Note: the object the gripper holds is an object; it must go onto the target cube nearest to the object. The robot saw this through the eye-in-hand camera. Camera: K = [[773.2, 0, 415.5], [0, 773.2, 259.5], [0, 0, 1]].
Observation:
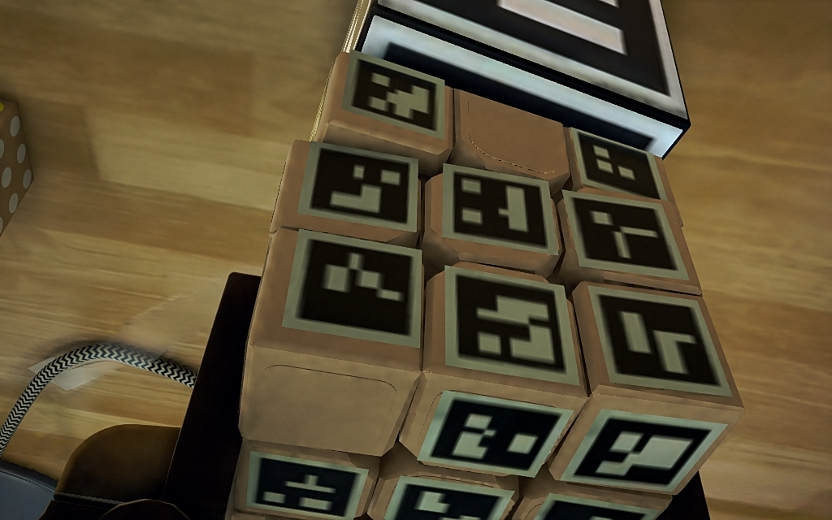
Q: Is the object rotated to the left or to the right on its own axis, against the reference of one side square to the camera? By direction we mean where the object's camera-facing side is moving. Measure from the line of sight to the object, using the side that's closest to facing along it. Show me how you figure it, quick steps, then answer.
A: Across its leading end, its midline runs from (298, 178) to (590, 266)
Square to the camera, that would run from (295, 217) to (607, 230)
So it's rolled about 19° to the right
Answer: right
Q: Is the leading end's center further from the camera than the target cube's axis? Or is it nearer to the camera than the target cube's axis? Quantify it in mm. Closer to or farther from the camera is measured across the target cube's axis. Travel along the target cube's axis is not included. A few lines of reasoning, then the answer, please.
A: Leading end at (449, 224), target cube at (470, 188)
Gap along the axis ≈ 5.9 mm
Pushed straight on, it lands at (451, 202)
Its miss has a component of 15.1 px further from the camera
Scale that way ≈ 3.93 px/mm
Offset = 15.1 / 3.93 = 3.8 mm
Answer: further, 3.8 mm
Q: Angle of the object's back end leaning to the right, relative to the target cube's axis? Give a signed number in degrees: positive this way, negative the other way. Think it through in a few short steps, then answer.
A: Leading end at (449, 224)
50 mm back along its center line: (439, 467)
If it were straight, that would be at (428, 478)
The difference has a component of 9.9 px to the right
At about 7.23 px/mm, that's 9.9 / 7.23 = 1.4 mm
Its back end leans asin(1.4 / 50) = 2° that way, so its leading end points to the left
Answer: 2
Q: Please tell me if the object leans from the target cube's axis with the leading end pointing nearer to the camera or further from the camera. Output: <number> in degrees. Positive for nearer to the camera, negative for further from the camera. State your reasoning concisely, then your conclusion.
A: If it were straight, the object would be seen about 45° from end-on
It's seen about 42° from end-on
Its back end leans 45 - 42 = 3° nearer to the camera, so its leading end points further from the camera
Answer: -3
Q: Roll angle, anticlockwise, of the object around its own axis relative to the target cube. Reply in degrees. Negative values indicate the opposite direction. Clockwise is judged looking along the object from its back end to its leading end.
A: 1
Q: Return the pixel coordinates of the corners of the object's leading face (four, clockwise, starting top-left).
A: (339, 42), (672, 154), (528, 353), (267, 282)
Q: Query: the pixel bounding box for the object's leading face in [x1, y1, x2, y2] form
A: [267, 42, 672, 353]
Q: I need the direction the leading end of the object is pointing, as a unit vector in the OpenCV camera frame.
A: [0.06, -0.70, 0.71]
